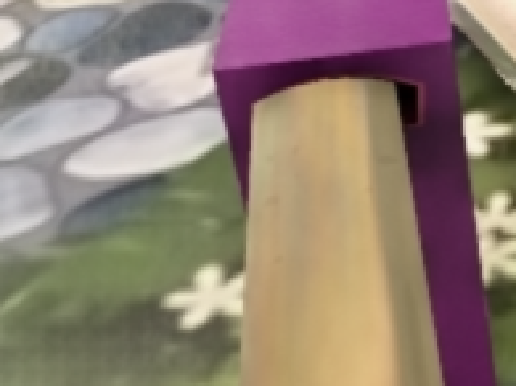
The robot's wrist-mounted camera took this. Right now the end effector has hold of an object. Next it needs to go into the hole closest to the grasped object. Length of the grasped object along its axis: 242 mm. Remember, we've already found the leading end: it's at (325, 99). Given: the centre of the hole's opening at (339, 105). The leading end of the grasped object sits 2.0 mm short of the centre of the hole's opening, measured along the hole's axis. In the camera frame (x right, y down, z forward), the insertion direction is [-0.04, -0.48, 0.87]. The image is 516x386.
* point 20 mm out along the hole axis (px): (336, 171)
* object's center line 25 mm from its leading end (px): (330, 185)
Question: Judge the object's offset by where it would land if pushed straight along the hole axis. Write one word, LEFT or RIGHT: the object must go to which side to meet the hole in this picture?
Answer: RIGHT
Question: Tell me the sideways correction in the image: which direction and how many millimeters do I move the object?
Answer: Right, 2.3 mm
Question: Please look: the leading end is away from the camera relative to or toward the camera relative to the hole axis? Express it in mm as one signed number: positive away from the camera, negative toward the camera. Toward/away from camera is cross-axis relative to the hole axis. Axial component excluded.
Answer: -2.0
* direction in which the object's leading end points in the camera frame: [-0.10, -0.49, 0.86]
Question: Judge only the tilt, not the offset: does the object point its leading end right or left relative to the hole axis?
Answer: left
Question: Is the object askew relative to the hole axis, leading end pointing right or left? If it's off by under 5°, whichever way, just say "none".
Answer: none
